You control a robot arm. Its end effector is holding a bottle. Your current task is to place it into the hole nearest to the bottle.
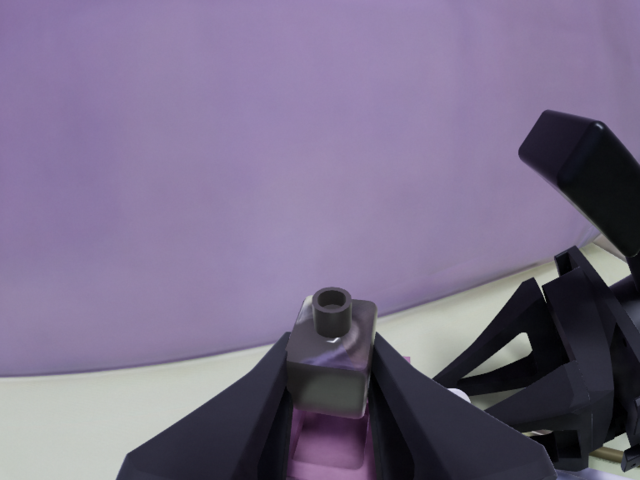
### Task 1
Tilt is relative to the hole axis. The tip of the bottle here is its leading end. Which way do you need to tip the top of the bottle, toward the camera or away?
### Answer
away

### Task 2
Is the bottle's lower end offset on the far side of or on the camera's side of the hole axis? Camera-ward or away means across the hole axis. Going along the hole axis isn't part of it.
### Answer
far side

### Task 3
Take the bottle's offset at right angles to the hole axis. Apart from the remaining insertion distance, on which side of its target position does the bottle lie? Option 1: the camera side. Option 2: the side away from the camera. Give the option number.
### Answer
2

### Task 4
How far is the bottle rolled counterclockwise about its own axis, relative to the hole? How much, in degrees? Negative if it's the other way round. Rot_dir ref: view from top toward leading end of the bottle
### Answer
-1

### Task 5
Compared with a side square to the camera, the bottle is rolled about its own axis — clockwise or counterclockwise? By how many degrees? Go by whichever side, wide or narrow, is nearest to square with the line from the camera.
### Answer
clockwise, 9 deg

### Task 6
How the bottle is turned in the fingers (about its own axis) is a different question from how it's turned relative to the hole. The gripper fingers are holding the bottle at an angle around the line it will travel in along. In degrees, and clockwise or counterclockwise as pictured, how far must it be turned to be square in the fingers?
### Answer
12 degrees, counterclockwise

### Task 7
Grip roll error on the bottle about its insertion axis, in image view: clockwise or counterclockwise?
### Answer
clockwise

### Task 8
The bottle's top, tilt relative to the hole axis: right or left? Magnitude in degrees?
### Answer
0 deg

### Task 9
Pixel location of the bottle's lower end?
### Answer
[334, 381]

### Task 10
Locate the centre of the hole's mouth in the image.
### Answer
[332, 430]

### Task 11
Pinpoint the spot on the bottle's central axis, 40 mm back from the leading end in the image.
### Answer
[336, 304]

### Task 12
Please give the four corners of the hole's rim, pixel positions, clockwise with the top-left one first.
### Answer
[307, 394], [371, 402], [362, 471], [288, 459]

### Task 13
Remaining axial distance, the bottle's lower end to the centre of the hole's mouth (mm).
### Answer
31.9 mm

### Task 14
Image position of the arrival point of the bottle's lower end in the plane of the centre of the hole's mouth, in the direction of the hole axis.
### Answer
[332, 422]
